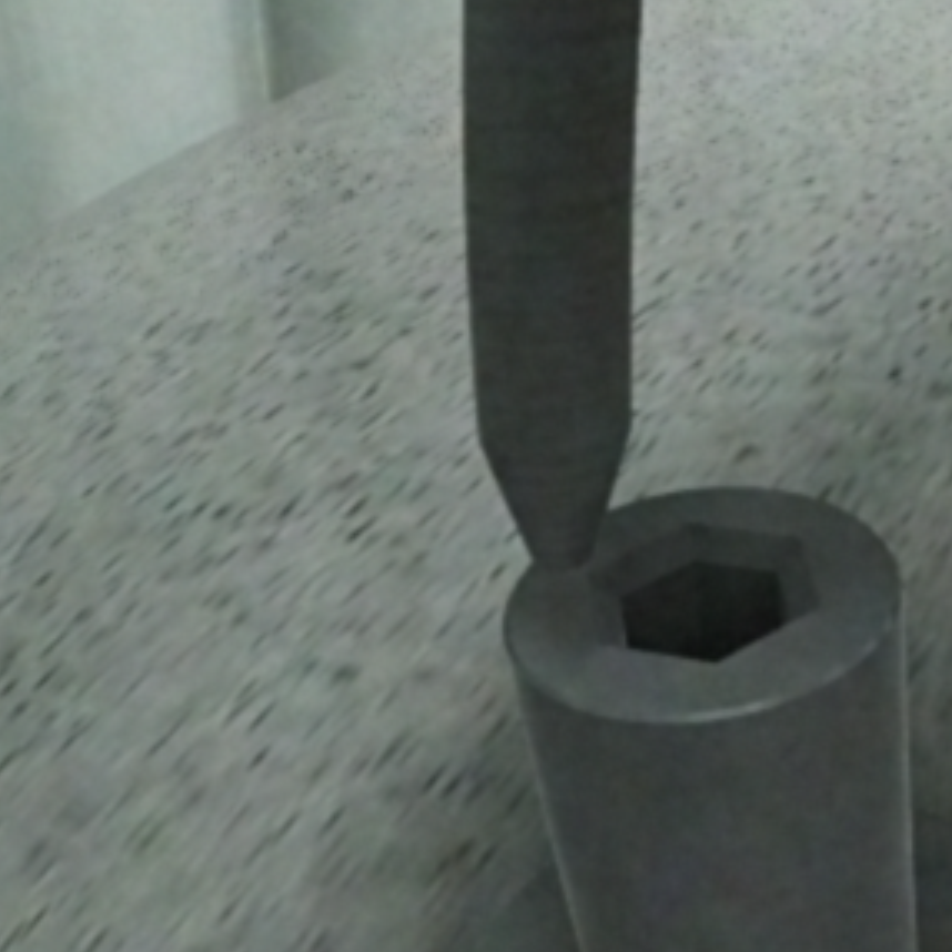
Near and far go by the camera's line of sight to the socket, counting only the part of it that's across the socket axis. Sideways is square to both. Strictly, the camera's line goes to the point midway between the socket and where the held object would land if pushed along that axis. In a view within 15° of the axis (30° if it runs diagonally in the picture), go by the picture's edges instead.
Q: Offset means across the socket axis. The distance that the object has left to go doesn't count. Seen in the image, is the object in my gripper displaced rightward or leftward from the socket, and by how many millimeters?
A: Leftward, 7 mm

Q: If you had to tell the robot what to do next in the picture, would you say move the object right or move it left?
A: I'd say move it right.

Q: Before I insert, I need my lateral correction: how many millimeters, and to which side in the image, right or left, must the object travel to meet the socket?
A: 7 mm, right

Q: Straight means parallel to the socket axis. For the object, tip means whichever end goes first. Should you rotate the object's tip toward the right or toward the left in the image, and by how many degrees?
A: Toward the right, 4°

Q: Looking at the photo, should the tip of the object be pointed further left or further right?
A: It should be pointed further right.

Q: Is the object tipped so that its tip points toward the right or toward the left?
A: Its tip points toward the left.

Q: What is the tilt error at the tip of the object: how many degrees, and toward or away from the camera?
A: 4° away from the camera

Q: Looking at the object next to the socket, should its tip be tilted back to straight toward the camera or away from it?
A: Its tip should be tilted back toward the camera.

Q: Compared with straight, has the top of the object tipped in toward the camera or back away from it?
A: It has tipped 4 degrees in toward the camera.

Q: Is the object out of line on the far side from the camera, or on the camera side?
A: On the camera side, 7 mm.
